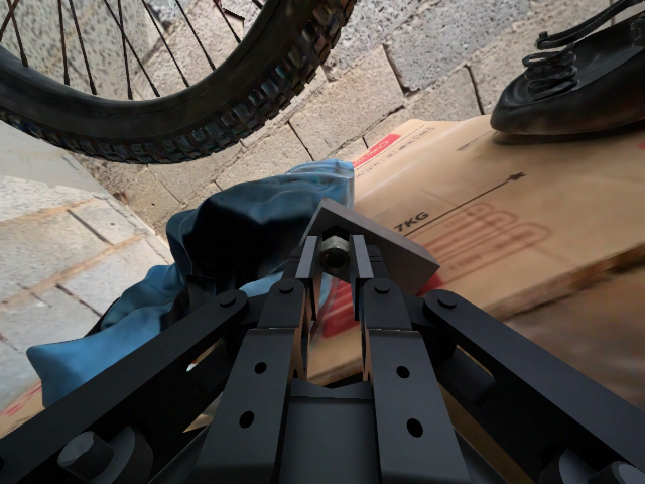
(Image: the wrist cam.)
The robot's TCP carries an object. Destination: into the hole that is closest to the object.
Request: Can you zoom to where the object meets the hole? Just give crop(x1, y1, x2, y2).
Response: crop(280, 180, 390, 290)
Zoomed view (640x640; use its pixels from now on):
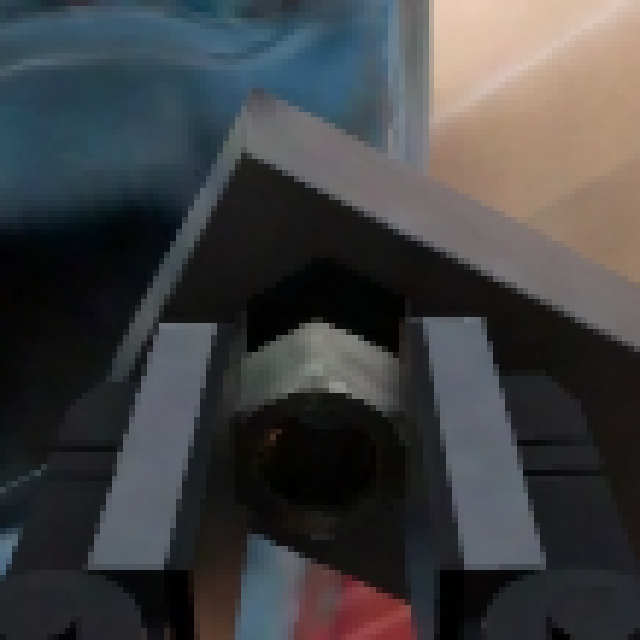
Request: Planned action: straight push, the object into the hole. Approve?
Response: Not yet. Tilt the object's rear end 4.1° closer to the camera, pivoting on its leading end. Move the object 1.7 mm farther from the camera. Then slide it straight in.
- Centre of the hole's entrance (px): (325,347)
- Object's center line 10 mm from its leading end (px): (318,458)
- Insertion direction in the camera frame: [0.04, -0.42, 0.91]
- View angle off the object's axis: 30.6°
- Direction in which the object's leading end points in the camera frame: [0.05, -0.48, 0.87]
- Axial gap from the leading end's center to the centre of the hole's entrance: 15.2 mm
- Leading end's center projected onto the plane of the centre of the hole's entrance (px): (317,331)
